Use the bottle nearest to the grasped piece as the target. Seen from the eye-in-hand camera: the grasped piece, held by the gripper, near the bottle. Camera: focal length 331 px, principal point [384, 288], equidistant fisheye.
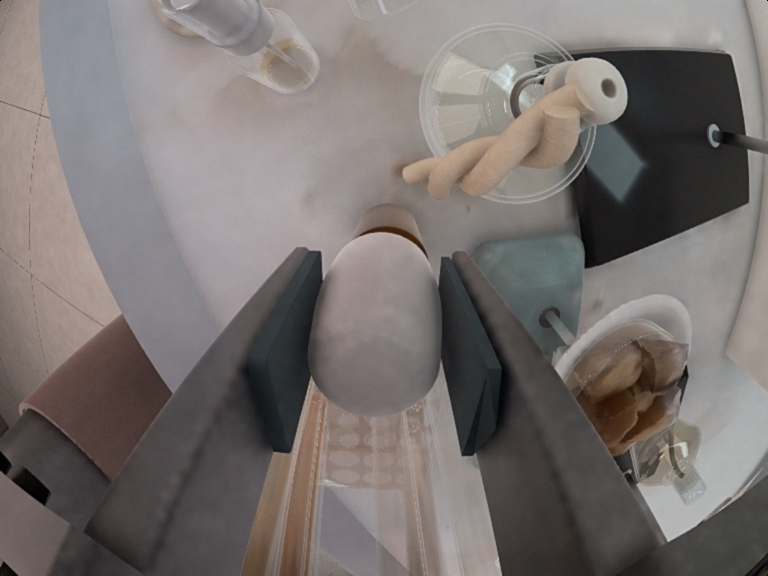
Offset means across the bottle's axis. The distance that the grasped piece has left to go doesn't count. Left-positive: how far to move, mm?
-1.7 mm

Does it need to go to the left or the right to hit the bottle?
right

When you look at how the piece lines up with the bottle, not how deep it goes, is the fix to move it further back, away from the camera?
Yes
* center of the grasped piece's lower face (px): [381, 282]
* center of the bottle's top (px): [386, 271]
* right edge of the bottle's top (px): [428, 271]
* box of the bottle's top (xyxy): [346, 230, 427, 308]
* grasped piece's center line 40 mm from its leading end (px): [373, 366]
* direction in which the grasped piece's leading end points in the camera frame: [0.03, -0.39, 0.92]
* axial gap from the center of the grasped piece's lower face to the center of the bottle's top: 23.6 mm
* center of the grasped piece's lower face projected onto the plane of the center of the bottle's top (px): [382, 256]
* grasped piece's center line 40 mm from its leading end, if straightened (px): [379, 367]
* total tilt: 1.7°
